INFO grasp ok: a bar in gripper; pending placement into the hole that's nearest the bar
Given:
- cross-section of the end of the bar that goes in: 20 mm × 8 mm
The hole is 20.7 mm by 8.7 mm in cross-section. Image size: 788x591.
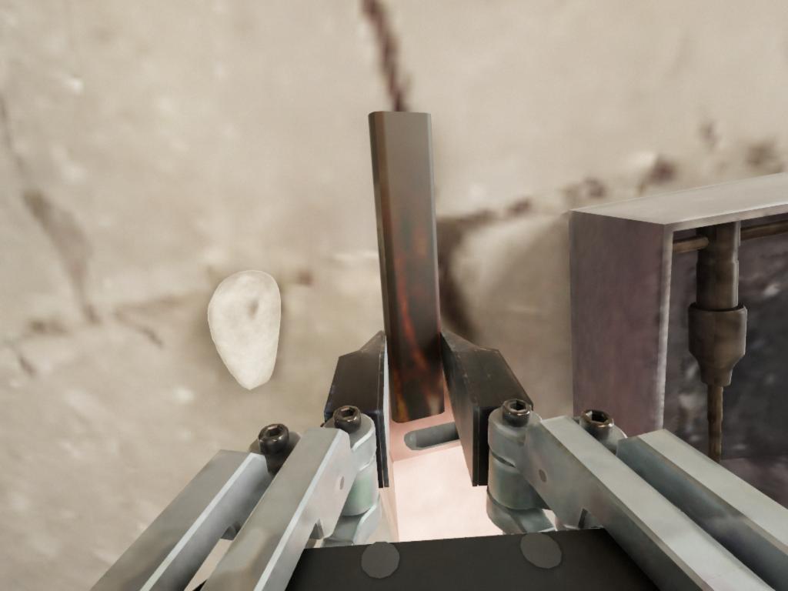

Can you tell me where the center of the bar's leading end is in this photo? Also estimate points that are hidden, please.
[417, 413]
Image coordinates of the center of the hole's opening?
[439, 434]
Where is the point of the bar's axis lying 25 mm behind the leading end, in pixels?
[414, 347]
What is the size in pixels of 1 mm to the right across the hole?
2.9
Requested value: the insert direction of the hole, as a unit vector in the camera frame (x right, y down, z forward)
[0.07, 0.96, 0.29]
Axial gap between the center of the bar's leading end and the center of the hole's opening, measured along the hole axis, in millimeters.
4.5 mm
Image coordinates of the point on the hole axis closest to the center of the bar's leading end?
[439, 423]
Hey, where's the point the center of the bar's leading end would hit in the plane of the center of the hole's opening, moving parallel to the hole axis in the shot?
[418, 424]
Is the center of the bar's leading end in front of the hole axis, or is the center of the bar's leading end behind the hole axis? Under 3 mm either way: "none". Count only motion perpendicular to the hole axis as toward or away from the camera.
behind
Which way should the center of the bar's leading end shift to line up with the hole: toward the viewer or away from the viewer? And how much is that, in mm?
6.3 mm toward
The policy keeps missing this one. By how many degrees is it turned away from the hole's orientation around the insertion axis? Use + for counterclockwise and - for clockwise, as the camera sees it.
6°
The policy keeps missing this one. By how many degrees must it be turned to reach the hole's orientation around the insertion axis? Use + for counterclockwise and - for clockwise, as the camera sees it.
-6°
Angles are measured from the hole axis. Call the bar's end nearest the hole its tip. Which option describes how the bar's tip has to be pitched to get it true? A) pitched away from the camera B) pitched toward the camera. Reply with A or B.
A
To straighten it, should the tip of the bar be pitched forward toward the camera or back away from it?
The tip should be pitched back away from the camera.
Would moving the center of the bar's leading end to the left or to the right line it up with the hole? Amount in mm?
7.3 mm right
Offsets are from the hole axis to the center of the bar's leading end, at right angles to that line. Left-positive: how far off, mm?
7.3 mm
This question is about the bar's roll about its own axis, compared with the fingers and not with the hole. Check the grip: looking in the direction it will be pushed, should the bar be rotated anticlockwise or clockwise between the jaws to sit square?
It should be rotated clockwise between the jaws.
